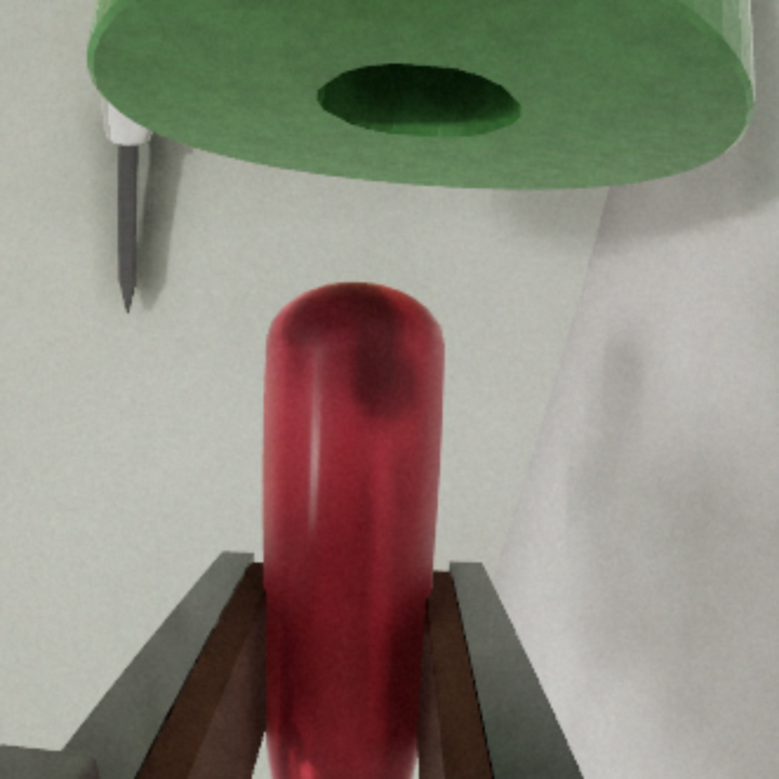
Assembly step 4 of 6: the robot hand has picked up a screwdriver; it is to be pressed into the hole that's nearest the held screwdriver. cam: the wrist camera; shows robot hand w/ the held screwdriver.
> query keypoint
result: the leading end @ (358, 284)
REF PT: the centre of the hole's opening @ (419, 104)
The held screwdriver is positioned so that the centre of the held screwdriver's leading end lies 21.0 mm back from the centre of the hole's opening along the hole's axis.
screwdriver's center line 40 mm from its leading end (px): (343, 668)
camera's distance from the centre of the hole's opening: 8.1 cm
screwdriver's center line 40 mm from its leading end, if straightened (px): (332, 660)
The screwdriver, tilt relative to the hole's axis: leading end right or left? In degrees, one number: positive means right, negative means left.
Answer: -2
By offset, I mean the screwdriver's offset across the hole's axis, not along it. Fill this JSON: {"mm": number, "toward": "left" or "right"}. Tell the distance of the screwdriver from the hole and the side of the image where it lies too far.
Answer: {"mm": 4.8, "toward": "left"}
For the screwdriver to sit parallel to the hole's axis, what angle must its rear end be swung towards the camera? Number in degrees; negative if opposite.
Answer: -3
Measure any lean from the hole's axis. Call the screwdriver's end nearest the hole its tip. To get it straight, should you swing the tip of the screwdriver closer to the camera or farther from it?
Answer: closer
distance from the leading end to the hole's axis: 5.1 mm
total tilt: 4°
